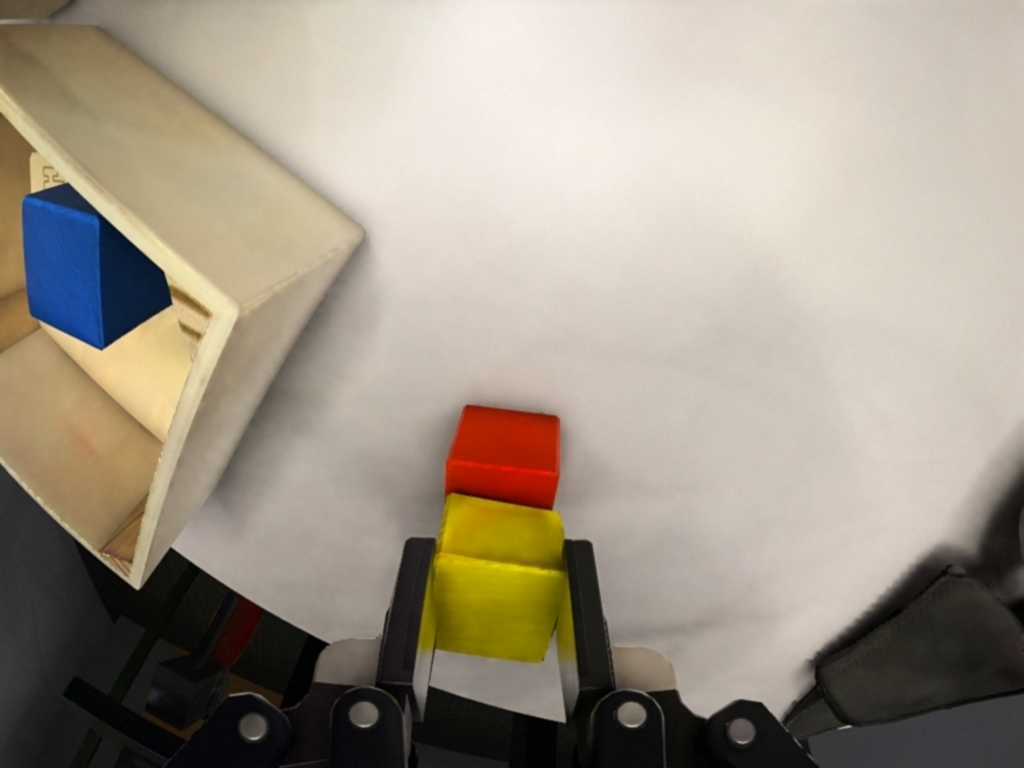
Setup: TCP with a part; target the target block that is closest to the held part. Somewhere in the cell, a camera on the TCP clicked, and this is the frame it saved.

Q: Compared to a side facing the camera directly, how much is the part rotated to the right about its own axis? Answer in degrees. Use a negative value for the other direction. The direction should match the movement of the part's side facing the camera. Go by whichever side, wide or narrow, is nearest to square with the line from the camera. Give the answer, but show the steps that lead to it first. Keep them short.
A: Across its leading end, its midline runs from (439, 537) to (548, 555)
Square to the camera, that would run from (439, 545) to (549, 547)
So it's rolled about 11° to the right
So: +11
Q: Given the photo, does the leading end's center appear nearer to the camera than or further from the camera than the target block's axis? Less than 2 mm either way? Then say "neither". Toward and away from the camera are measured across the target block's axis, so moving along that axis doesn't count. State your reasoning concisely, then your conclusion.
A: Leading end at (494, 547), target block at (497, 509)
Gap along the axis ≈ 5.6 mm
Pushed straight on, it lands at (496, 532)
Its miss has a component of 23.3 px further from the camera
Scale that way ≈ 2.53 px/mm
Offset = 23.3 / 2.53 = 9.2 mm
So: further
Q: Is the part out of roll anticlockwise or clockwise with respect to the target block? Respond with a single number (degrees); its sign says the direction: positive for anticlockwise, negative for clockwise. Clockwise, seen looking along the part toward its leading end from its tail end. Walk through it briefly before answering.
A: Across its leading end, its midline runs from (439, 537) to (548, 555)
Matched to the target block, that would run from (439, 542) to (549, 551)
So it's rolled about 6° clockwise
So: -6
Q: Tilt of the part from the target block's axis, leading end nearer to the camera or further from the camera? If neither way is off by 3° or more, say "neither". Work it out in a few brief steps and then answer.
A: If it were straight, the part would be seen about 48° from end-on
It's seen about 35° from end-on
Its tail end leans 48 - 35 = 13° nearer to the camera, so its leading end points further from the camera
So: further
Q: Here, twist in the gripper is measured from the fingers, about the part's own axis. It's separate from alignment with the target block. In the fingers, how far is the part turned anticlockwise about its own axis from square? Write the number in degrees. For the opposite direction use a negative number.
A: -10
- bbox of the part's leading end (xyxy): [432, 490, 562, 595]
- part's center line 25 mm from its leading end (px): (493, 608)
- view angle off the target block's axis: 44°
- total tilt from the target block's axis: 14°
